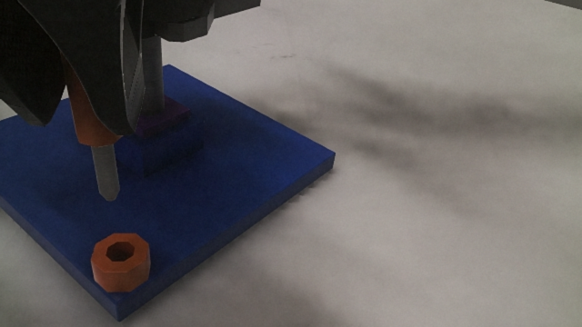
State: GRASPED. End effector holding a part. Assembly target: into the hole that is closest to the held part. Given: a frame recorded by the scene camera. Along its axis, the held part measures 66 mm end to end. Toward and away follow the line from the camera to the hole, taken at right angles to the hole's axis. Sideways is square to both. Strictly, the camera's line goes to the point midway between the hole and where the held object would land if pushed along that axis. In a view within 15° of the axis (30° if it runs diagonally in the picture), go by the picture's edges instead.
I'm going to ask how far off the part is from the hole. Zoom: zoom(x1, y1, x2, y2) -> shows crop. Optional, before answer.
zoom(0, 100, 190, 290)
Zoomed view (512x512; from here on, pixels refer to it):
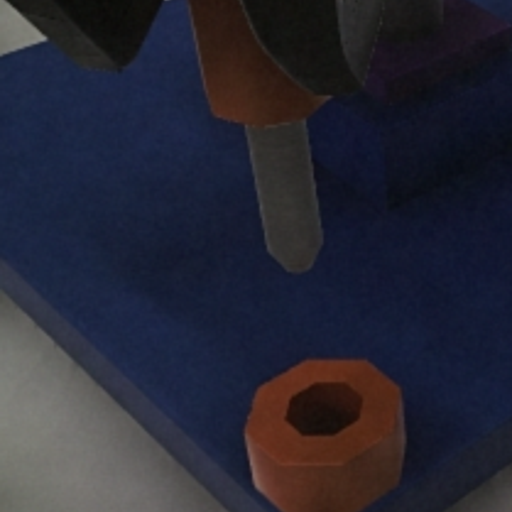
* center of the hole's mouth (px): (324, 408)
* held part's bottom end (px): (299, 265)
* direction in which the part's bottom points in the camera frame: [-0.10, 0.79, 0.60]
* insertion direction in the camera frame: [-0.12, 0.80, 0.59]
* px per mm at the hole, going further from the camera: 5.1
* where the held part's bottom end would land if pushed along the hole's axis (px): (314, 378)
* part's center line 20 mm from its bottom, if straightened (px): (282, 145)
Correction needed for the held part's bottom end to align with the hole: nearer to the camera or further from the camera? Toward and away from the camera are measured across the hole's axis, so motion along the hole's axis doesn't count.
nearer
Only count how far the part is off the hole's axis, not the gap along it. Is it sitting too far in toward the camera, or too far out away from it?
Too far out away from it
